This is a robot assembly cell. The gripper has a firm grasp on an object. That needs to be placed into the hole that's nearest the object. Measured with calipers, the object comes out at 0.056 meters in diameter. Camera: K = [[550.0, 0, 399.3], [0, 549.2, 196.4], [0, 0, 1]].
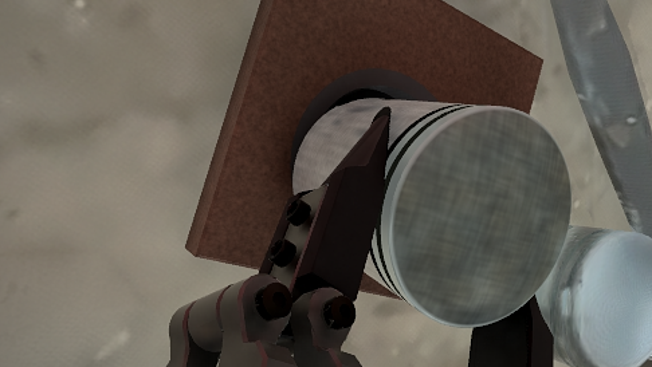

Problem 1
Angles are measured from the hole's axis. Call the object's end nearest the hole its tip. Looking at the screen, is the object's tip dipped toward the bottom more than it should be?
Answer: No
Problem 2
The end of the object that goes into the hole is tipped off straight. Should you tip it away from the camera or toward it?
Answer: toward
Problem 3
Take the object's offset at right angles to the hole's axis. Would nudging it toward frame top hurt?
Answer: No
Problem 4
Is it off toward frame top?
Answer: No
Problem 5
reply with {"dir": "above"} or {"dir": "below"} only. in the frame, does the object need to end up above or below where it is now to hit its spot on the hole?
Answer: {"dir": "above"}
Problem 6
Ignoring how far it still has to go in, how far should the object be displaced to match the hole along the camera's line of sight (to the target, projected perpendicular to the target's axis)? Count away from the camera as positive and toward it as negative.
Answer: +8.6 mm
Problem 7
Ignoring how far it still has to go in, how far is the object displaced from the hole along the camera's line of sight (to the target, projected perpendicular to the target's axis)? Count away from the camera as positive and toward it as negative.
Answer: -8.6 mm
